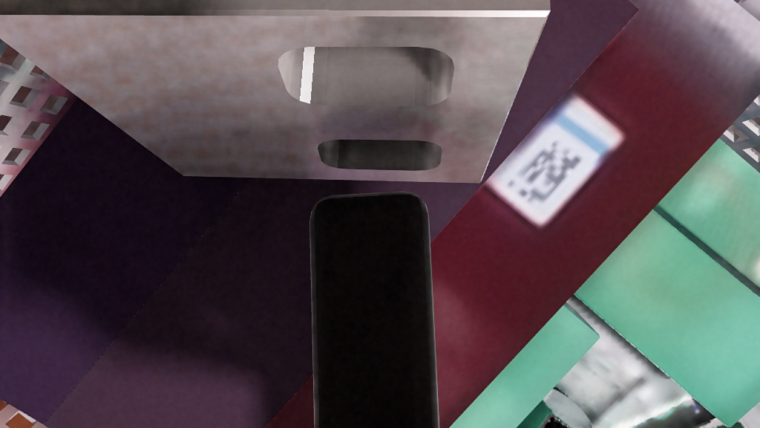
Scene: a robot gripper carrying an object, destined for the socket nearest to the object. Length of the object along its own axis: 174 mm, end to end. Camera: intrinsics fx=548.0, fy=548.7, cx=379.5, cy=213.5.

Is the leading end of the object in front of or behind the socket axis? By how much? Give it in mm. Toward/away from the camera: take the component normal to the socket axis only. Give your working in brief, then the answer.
Leading end at [368, 197], socket at [379, 155]
Gap along the axis ≈ 7.7 mm
Pushed straight in, it lands at [370, 162]
Its miss has a component of 6.6 px away from the viewer
Scale that way ≈ 1.64 px/mm
Offset = 6.6 / 1.64 = 4.0 mm
Answer: 4.0 mm behind
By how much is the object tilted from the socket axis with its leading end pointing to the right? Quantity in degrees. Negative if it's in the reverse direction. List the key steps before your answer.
Leading end at [368, 197]
30 mm back along its center line: [374, 349]
If it were straight, that would be at [360, 350]
The difference has a component of 13.5 px to the right
At about 5.24 px/mm, that's 13.5 / 5.24 = 2.6 mm
Its tail end leans asin(2.6 / 30) = 5° that way, so its leading end points to the left
Answer: -5
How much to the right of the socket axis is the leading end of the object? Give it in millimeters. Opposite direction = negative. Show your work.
Leading end at [368, 197], socket at [379, 155]
Gap along the axis ≈ 7.7 mm
Pushed straight in, it lands at [370, 162]
Its miss has a component of 9.0 px to the left
Scale that way ≈ 4.92 px/mm
Offset = 9.0 / 4.92 = 1.8 mm
Answer: -1.8
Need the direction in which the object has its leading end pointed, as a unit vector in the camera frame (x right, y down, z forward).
[-0.04, -0.97, 0.22]
